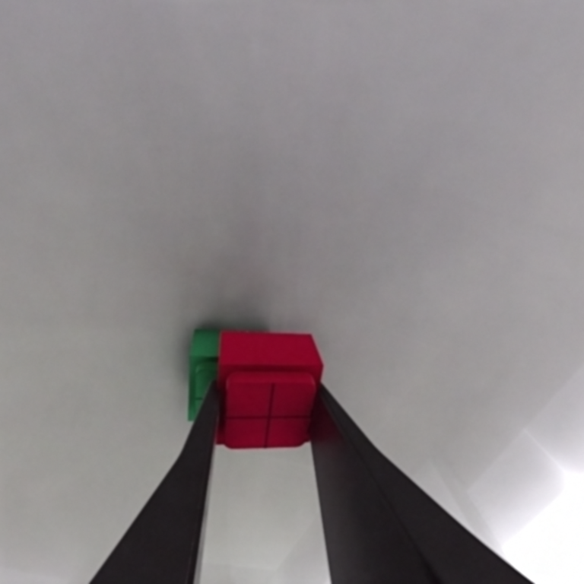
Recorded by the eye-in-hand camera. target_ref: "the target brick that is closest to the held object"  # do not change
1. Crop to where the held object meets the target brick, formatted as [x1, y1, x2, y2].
[160, 190, 440, 470]
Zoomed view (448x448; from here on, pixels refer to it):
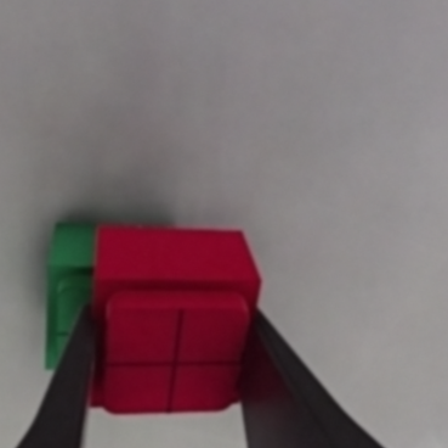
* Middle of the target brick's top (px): [113, 334]
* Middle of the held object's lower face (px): [165, 288]
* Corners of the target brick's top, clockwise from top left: [56, 287], [175, 289], [162, 376], [53, 377]
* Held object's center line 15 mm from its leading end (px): [170, 332]
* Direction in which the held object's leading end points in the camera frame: [-0.15, -0.40, 0.90]
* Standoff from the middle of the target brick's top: 1.5 mm
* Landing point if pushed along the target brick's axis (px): [164, 284]
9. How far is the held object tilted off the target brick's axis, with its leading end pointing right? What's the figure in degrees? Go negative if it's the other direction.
0
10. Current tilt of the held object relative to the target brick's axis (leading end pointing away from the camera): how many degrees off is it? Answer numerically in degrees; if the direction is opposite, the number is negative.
1
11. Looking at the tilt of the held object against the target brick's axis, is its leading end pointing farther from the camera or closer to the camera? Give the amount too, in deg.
1 degree farther
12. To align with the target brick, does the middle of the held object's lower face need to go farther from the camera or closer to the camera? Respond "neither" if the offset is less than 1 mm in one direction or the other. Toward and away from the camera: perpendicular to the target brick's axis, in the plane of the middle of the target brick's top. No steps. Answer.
Farther
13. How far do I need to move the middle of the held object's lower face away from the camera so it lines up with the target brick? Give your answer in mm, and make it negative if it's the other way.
13.2
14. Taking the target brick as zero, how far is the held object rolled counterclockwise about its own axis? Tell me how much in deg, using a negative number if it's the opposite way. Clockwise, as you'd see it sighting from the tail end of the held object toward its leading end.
1
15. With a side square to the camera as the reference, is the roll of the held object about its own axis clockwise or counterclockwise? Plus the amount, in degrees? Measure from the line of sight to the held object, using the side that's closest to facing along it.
11 degrees clockwise
